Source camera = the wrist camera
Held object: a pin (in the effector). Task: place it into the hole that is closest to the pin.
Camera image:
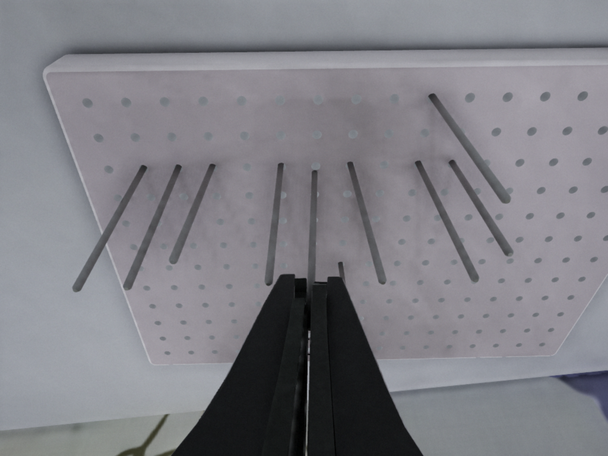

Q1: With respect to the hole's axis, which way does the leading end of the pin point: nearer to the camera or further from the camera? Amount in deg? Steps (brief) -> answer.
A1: Leading end at [314, 171]
50 mm back along its center line: [310, 306]
If it were straight, that would be at [325, 302]
The difference has a component of 3.1 px further from the camera
At about 3.44 px/mm, that's 3.1 / 3.44 = 0.9 mm
Its back end leans asin(0.9 / 50) = 1° that way, so its leading end points nearer to the camera
Answer: 1 degree nearer
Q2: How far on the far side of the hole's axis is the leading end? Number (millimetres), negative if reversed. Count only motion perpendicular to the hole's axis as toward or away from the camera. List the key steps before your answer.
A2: Leading end at [314, 171], hole at [315, 166]
Gap along the axis ≈ 0.4 mm
Pushed straight in, it lands at [314, 170]
Its miss has a component of 4.7 px further from the camera
Scale that way ≈ 3.02 px/mm
Offset = 4.7 / 3.02 = 1.6 mm
Answer: 1.6
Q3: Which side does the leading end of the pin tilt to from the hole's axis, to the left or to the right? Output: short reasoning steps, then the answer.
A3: Leading end at [314, 171]
50 mm back along its center line: [310, 306]
If it were straight, that would be at [325, 302]
The difference has a component of 15.6 px to the left
At about 5.13 px/mm, that's 15.6 / 5.13 = 3.0 mm
Its back end leans asin(3.0 / 50) = 3° that way, so its leading end points to the right
Answer: Right
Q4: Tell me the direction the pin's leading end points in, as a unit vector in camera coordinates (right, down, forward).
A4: [0.04, -0.63, 0.77]
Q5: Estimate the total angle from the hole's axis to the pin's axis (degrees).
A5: 4
